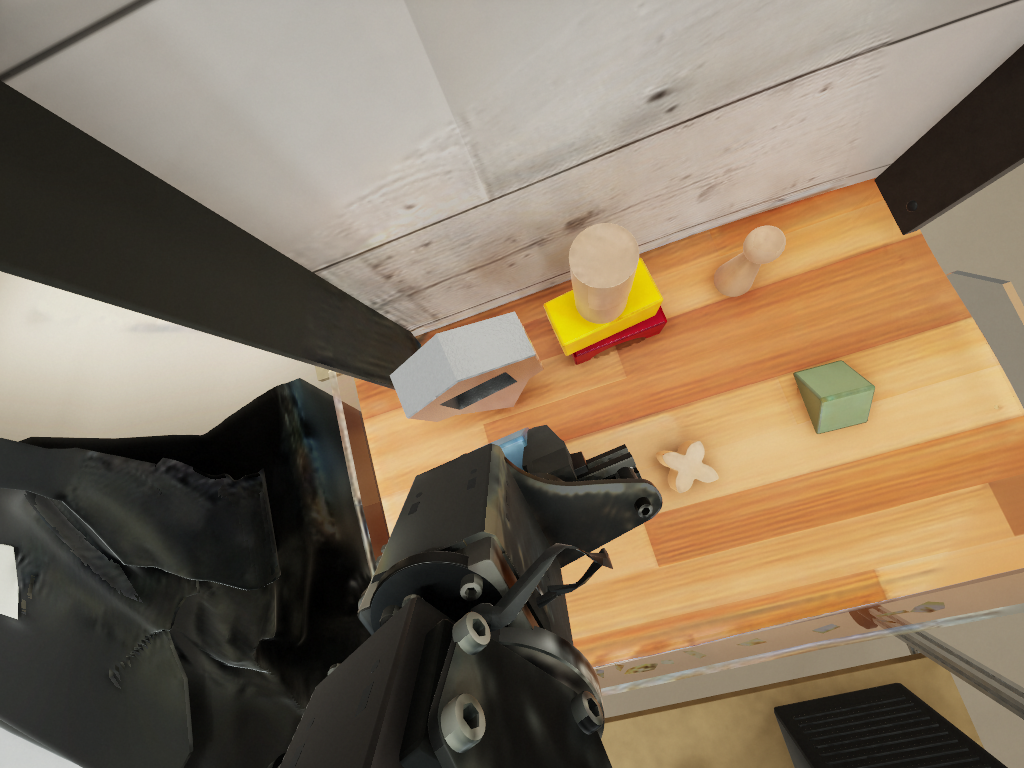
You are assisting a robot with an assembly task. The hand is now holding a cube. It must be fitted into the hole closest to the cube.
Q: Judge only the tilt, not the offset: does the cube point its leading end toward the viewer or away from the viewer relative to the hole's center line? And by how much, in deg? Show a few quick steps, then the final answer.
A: If it were straight, the cube would be seen about 85° from end-on
It's seen about 96° from end-on
Its back end leans 96 - 85 = 11° away from the viewer, so its leading end points toward the viewer
So: toward, 11°
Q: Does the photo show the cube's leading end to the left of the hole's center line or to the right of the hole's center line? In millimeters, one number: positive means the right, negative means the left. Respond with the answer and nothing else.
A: -3.8
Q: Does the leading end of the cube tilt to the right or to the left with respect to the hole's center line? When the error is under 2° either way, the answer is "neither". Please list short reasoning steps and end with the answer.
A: Leading end at (494, 443)
10 mm back along its center line: (504, 463)
If it were straight, that would be at (503, 464)
The difference has a component of 0.1 px to the right
At about 2.28 px/mm, that's 0.1 / 2.28 = 0.0 mm
Its back end leans asin(0.0 / 10) = 0° that way
So: neither
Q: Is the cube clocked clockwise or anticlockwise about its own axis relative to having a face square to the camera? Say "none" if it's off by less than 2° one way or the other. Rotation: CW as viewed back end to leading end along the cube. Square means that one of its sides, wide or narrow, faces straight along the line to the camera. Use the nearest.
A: anticlockwise
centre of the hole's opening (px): (481, 392)
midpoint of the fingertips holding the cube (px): (506, 460)
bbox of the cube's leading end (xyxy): [456, 425, 528, 464]
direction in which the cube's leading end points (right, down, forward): [-0.41, -0.91, 0.01]
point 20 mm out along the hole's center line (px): (497, 429)
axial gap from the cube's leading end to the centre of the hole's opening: 26.7 mm
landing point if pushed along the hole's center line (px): (470, 389)
